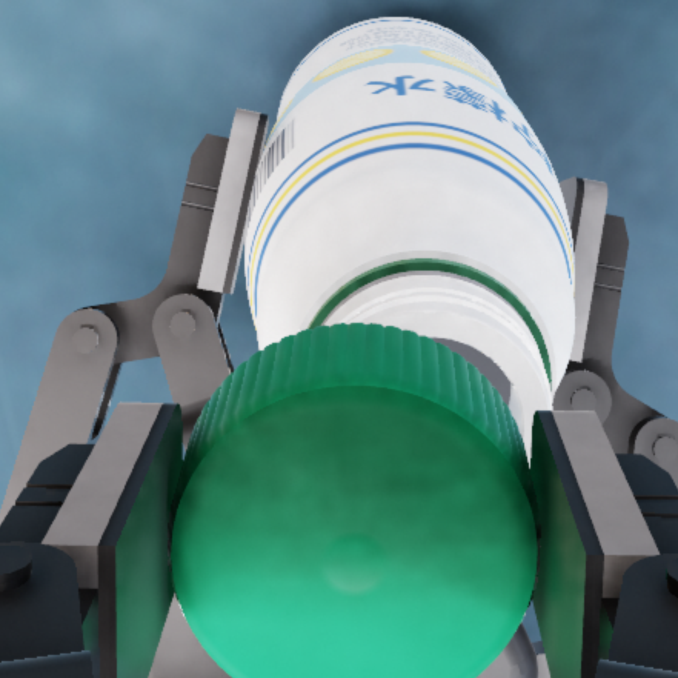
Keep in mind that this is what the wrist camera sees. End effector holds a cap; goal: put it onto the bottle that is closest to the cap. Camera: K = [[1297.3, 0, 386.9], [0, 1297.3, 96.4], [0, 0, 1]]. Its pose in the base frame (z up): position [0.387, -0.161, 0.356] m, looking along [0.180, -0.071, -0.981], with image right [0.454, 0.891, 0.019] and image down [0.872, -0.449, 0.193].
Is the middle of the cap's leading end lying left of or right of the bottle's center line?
left

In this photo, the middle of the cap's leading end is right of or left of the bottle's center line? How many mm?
left, 9.6 mm

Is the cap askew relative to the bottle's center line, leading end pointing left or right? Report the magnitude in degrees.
0 deg

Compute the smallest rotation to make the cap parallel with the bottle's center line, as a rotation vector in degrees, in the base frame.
[0, 0, 0]

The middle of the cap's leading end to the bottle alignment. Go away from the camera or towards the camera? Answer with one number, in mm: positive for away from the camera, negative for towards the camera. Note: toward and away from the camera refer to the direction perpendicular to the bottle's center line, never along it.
2.4

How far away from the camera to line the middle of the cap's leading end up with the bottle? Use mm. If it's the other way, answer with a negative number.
2.4

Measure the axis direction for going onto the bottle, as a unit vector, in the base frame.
[0.00, 0.00, -1.00]

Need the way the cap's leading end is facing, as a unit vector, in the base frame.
[0.00, 0.01, -1.00]

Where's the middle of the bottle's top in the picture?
(428, 427)

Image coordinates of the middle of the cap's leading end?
(356, 484)

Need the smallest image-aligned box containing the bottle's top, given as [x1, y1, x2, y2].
[303, 308, 552, 542]

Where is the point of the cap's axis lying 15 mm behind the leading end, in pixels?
(354, 550)

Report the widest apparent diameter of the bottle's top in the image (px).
250 px

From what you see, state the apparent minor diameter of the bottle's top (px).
231 px

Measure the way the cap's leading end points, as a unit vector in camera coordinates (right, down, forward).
[-0.01, -0.19, 0.98]

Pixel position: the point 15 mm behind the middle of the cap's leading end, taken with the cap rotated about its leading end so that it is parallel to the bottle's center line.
(355, 550)

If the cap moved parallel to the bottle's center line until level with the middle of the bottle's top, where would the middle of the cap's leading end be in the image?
(357, 414)
